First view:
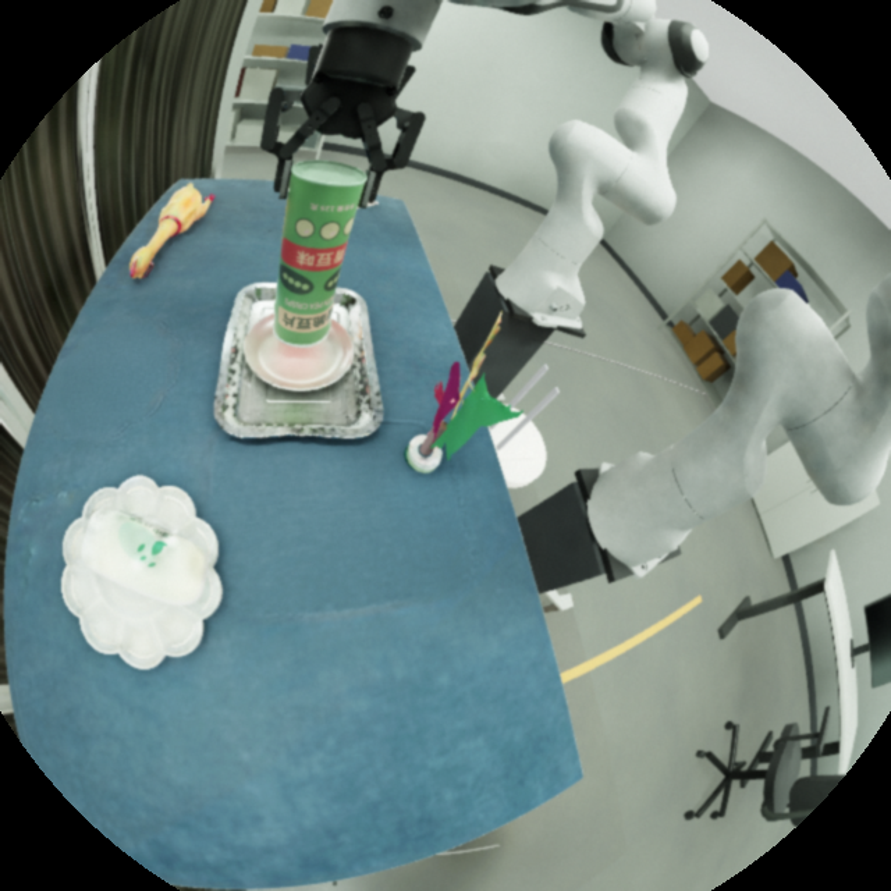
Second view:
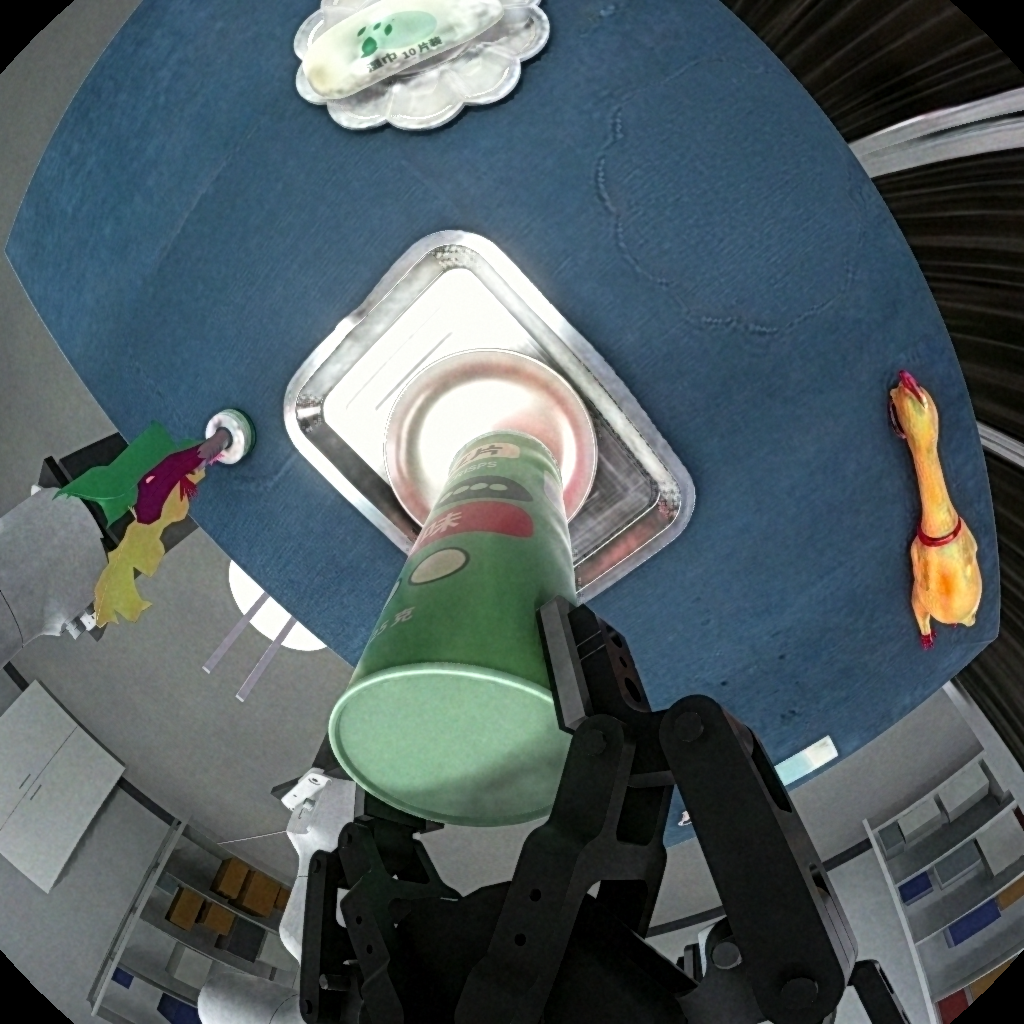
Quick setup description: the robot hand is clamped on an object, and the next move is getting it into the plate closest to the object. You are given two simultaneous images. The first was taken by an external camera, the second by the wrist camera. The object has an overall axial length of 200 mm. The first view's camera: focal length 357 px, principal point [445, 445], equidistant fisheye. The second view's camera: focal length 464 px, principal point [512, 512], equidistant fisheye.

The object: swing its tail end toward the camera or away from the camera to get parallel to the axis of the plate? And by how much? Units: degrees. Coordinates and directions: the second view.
1° away

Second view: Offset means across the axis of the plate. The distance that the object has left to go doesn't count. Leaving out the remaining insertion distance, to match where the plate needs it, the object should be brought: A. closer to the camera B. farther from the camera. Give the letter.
A
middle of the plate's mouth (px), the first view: [299, 345]
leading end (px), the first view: [301, 328]
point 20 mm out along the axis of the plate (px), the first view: [301, 333]
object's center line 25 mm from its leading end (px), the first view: [303, 312]
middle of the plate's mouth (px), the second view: [487, 458]
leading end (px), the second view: [505, 485]
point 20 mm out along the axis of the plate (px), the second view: [483, 468]
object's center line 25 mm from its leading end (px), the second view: [502, 500]
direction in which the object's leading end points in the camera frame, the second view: [0.04, -0.40, 0.91]
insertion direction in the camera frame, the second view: [0.06, -0.42, 0.91]
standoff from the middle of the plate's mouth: 11.5 mm
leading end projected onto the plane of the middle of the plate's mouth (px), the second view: [506, 478]
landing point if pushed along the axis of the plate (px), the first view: [300, 334]
